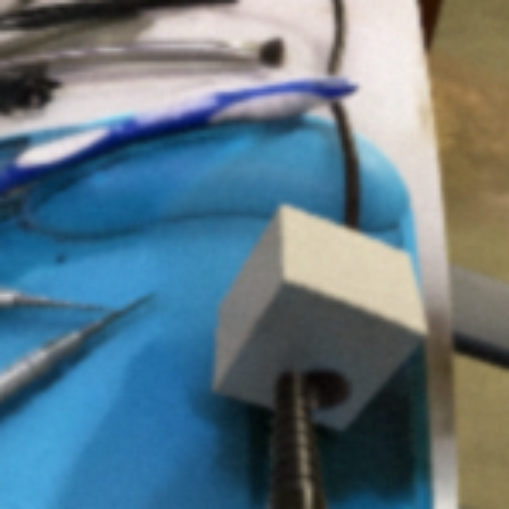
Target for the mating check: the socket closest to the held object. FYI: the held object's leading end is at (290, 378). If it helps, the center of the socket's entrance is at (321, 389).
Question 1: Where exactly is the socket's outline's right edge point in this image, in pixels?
(349, 389)
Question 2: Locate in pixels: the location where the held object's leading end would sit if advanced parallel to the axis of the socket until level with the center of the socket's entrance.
(290, 368)
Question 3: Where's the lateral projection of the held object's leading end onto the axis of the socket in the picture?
(321, 399)
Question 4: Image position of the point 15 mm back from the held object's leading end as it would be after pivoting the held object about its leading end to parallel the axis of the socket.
(292, 424)
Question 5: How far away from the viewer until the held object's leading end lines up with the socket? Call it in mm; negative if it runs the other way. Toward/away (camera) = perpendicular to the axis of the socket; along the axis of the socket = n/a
+6.5
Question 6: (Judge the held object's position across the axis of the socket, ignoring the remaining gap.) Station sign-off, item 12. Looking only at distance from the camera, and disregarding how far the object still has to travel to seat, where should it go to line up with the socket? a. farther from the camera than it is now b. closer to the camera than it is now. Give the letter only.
a
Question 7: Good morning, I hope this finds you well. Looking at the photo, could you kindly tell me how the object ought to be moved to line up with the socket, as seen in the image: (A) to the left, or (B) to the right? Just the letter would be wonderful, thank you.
B
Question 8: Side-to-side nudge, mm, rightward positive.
6.0 mm
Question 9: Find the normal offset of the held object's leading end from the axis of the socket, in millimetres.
8.8
